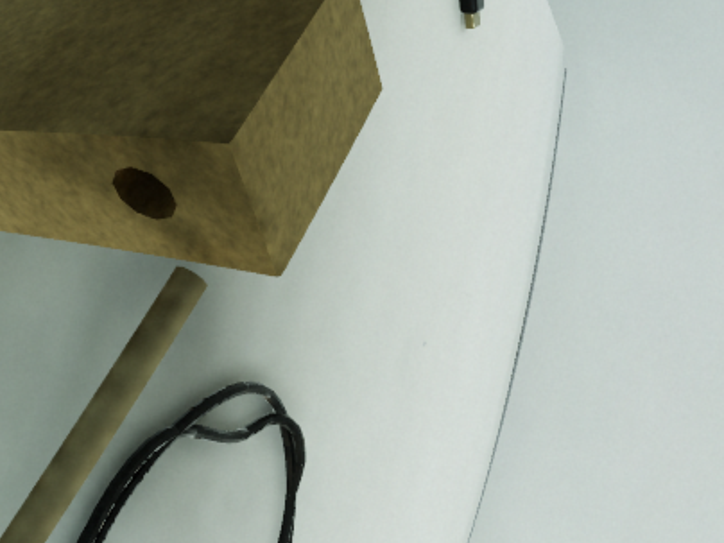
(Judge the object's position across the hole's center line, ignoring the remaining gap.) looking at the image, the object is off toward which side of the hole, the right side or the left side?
the right side
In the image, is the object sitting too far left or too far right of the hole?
Right
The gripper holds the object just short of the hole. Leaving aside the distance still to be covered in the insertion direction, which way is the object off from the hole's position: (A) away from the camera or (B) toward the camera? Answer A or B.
A
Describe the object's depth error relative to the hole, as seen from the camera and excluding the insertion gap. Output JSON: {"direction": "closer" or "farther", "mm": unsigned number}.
{"direction": "farther", "mm": 3}
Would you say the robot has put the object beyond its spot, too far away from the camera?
Yes
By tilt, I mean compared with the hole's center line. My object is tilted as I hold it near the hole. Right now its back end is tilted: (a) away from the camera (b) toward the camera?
a
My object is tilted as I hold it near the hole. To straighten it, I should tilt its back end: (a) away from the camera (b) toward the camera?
b
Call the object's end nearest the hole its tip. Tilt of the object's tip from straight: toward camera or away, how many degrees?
Toward, 15°
